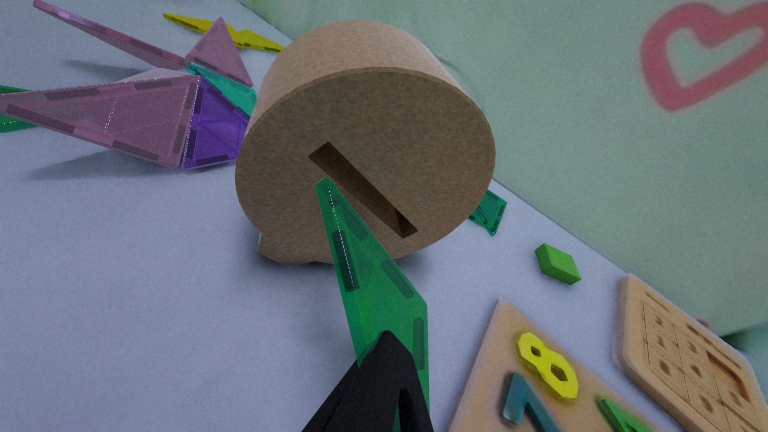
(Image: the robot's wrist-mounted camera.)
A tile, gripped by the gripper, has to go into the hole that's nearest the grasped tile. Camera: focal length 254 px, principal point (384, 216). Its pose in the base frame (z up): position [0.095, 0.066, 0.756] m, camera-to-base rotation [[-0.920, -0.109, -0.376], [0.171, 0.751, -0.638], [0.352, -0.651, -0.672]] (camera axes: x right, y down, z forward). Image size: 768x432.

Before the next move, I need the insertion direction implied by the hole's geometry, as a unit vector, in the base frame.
[0.00, -1.00, 0.00]
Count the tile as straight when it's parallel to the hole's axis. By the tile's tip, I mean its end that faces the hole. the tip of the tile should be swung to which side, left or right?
left
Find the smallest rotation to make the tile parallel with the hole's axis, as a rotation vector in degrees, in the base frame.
[-14, 0, 24]
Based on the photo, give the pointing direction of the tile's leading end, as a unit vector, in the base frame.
[-0.40, -0.89, -0.24]
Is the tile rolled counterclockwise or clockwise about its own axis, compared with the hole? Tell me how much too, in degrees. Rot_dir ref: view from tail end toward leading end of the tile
1° counterclockwise
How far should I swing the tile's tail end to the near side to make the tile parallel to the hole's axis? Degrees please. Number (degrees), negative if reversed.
-24
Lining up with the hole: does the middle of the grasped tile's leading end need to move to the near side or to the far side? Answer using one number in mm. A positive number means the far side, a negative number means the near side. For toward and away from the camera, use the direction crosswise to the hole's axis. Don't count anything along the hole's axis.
0.8
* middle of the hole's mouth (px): (374, 201)
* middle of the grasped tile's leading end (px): (377, 249)
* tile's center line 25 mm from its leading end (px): (366, 294)
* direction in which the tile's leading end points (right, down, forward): [0.13, -0.47, 0.87]
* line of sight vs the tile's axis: 37°
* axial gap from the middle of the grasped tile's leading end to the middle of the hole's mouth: 27.5 mm
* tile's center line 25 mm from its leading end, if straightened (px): (389, 309)
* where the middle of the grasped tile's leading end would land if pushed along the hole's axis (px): (368, 201)
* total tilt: 28°
